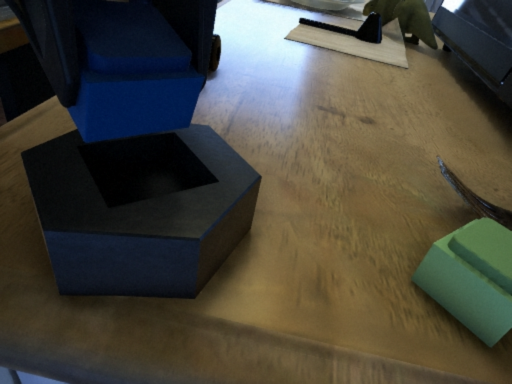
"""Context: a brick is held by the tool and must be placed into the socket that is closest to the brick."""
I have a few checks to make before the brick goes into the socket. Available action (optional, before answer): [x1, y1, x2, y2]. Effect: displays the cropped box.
[0, 0, 290, 290]
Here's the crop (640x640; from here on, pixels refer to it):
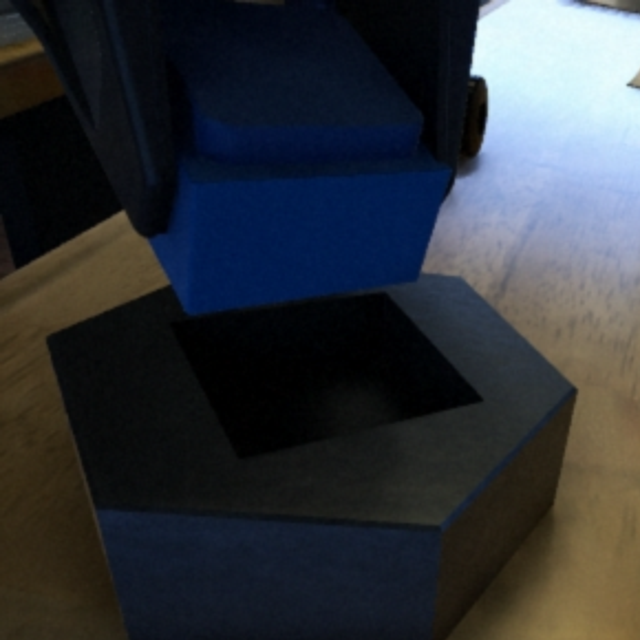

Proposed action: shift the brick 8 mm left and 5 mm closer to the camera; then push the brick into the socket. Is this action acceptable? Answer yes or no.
No. That move goes the wrong way. Tilt the brick's back end 8° left and 14° farther from the camera, pivoting on its lower end. Turn it 5° clockwise, as seen from its back end. Shift the brick 8 mm right and 5 mm closer to the camera. Then push it straight in.

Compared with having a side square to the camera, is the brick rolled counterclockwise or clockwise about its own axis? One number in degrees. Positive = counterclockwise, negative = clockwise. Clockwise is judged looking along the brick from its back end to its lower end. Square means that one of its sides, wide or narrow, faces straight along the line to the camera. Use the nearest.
+26

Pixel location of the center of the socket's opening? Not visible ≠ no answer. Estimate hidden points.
(324, 361)

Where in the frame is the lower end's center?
(265, 220)

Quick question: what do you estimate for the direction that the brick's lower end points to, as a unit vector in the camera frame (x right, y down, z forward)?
[-0.36, 0.62, 0.70]

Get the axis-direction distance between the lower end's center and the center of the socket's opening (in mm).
21 mm

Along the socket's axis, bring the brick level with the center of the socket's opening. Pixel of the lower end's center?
(273, 345)

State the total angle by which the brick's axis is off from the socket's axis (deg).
16°
